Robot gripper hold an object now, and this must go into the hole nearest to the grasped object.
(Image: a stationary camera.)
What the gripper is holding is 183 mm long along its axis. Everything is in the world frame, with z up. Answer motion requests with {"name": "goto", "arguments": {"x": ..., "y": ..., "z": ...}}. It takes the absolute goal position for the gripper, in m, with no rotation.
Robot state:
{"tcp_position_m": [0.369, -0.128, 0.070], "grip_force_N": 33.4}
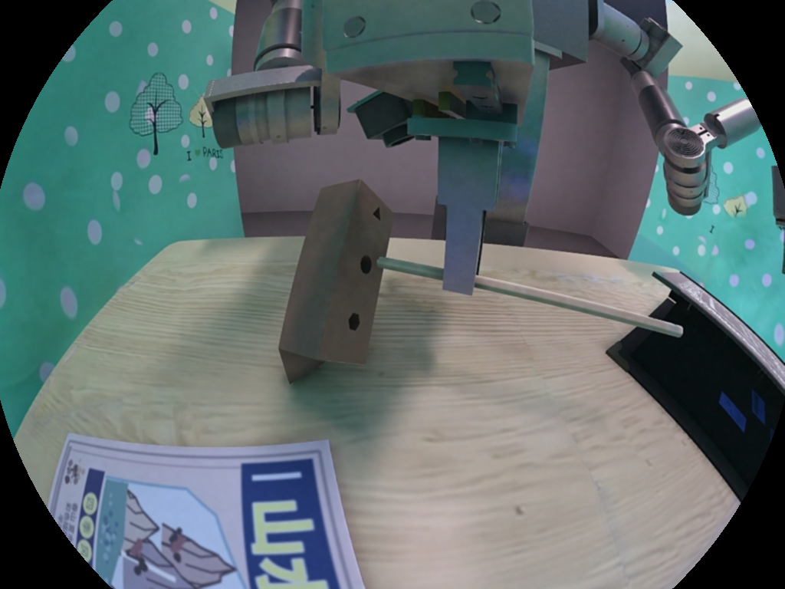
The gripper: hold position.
{"name": "goto", "arguments": {"x": 0.369, "y": -0.128, "z": 0.070}}
